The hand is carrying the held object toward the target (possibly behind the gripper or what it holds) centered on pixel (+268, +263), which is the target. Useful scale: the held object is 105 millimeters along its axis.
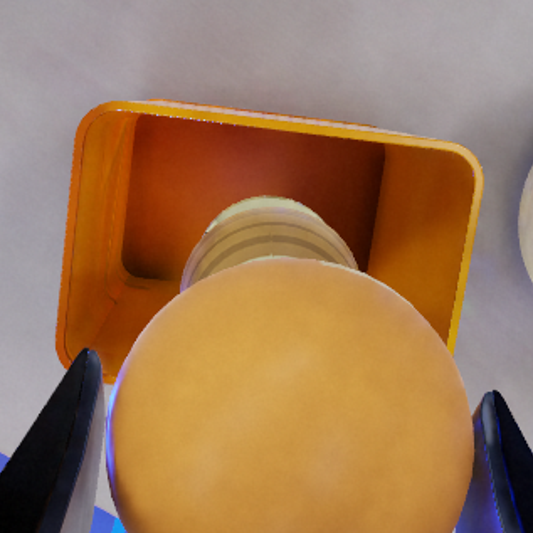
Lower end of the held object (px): (267, 266)
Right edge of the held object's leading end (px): (339, 266)
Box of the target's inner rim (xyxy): [61, 104, 479, 409]
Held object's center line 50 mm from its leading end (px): (278, 348)
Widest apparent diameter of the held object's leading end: 144 px
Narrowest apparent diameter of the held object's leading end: 138 px
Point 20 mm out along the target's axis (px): (273, 281)
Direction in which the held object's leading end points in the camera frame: [-0.05, -0.28, 0.96]
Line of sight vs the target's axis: 10 degrees
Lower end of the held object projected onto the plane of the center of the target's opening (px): (267, 264)
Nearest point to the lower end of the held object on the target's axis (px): (269, 265)

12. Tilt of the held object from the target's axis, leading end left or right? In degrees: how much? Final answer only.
Right, 1 degree

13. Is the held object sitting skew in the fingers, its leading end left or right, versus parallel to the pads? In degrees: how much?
Left, 1 degree

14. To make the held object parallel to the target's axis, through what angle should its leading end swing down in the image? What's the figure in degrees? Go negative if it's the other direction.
5

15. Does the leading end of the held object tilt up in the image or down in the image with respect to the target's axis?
Up
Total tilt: 5 degrees
